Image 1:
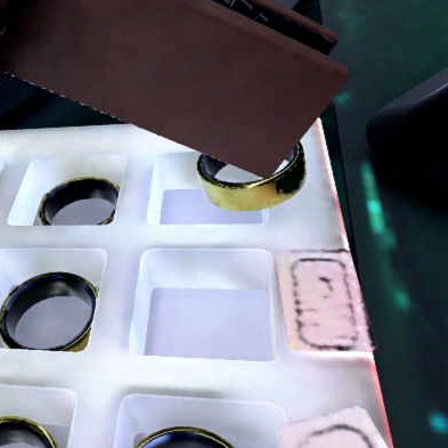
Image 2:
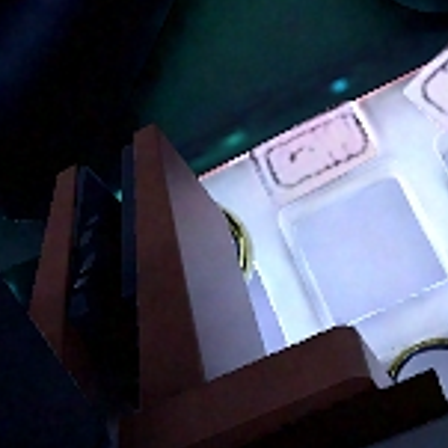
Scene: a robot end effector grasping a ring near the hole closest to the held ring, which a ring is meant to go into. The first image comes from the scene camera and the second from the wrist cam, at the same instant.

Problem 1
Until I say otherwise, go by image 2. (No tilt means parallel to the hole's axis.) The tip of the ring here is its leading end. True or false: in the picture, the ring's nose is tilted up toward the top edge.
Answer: True
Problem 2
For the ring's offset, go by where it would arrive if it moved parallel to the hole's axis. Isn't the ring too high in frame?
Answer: Yes
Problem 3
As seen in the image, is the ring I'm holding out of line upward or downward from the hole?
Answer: upward
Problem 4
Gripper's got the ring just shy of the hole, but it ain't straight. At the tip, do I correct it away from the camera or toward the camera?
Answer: Toward
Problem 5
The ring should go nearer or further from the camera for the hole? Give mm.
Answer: Nearer, 4 mm.
